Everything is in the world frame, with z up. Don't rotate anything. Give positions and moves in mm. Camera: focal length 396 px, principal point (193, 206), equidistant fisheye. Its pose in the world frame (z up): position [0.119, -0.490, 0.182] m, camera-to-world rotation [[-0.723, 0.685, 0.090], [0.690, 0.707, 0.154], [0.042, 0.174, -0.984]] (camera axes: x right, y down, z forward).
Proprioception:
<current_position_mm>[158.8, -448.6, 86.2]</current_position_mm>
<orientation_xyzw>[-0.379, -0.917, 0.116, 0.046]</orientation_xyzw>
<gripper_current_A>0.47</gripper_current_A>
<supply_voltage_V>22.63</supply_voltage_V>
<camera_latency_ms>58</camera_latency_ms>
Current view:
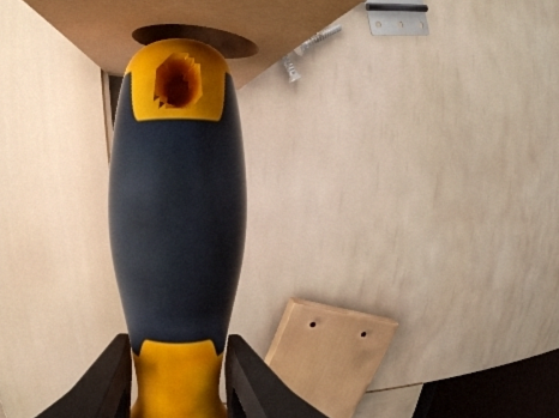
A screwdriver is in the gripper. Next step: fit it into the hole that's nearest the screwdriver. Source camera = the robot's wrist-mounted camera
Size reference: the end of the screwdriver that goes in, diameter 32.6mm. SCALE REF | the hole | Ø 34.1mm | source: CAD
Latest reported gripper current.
0.47 A
